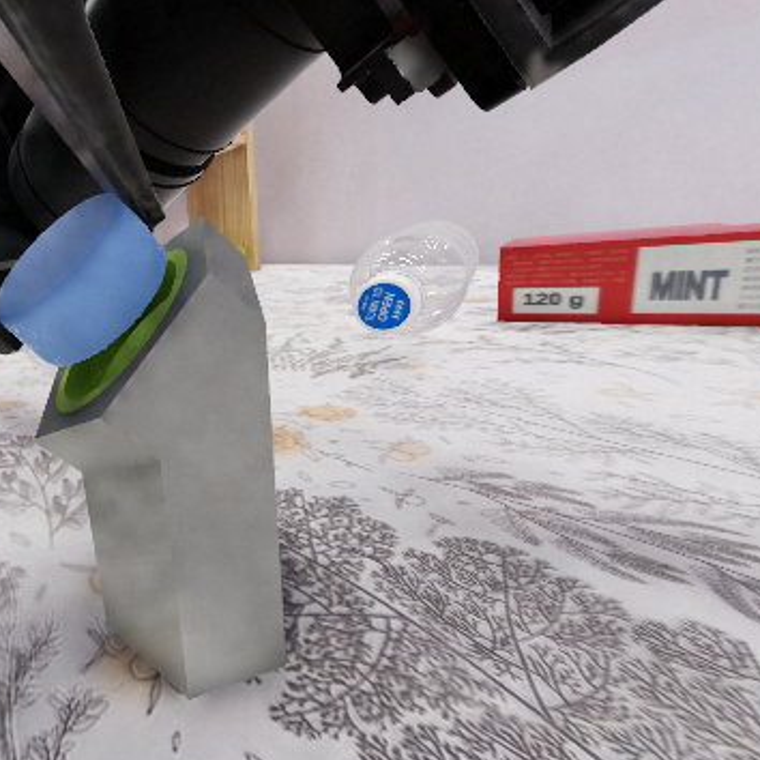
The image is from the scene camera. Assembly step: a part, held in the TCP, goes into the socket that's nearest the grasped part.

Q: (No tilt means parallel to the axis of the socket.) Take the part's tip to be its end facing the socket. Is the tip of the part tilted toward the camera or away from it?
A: away

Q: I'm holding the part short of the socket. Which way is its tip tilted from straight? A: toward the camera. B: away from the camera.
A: B

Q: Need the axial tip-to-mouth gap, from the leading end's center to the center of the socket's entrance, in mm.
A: 6.3 mm

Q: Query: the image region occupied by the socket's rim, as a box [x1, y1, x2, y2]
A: [64, 260, 176, 400]

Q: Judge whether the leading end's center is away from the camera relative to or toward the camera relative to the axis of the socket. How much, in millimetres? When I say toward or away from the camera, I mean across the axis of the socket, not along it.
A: Toward, 1.0 mm

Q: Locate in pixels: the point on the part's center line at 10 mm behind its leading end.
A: (66, 267)

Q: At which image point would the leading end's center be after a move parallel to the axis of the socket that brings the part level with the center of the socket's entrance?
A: (124, 321)

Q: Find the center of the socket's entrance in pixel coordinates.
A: (116, 329)

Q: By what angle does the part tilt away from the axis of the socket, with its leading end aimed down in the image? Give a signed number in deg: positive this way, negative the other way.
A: 7

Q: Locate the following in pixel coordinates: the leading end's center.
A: (100, 302)

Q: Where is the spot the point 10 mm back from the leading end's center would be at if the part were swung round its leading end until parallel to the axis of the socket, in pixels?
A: (60, 271)
